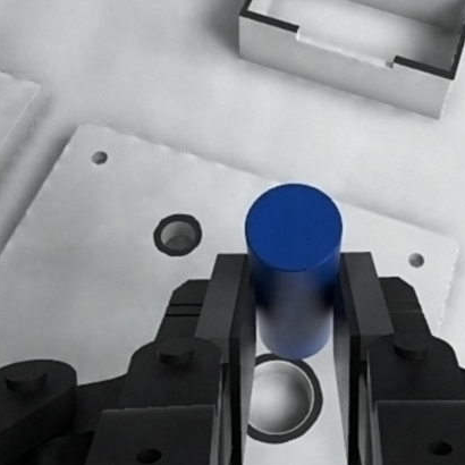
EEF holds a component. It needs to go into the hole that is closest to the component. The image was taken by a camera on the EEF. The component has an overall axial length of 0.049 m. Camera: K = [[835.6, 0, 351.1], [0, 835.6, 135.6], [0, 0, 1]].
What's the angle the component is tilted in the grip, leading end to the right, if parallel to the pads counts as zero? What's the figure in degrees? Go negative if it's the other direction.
0
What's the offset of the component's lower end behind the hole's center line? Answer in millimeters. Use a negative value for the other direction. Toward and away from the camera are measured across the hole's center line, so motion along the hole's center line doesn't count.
7.6
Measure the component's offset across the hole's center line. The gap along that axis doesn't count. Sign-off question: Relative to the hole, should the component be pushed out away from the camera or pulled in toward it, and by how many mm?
In toward the camera, 7.6 mm
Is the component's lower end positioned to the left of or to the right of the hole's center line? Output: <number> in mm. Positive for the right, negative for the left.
2.2
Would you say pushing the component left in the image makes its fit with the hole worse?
No
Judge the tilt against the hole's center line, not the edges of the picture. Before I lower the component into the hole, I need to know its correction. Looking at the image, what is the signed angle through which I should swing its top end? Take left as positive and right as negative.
-3°
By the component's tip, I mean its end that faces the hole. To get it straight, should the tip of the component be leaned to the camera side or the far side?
Lean it 3° to the camera side.
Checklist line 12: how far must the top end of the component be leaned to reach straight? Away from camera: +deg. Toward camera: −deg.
3°
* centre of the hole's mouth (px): (276, 396)
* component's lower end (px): (295, 323)
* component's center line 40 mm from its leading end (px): (294, 248)
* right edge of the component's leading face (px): (332, 327)
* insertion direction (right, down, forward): [-0.11, 0.56, 0.82]
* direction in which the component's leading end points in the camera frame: [-0.05, 0.52, 0.85]
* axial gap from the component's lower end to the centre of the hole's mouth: 27.0 mm
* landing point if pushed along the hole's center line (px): (289, 366)
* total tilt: 4°
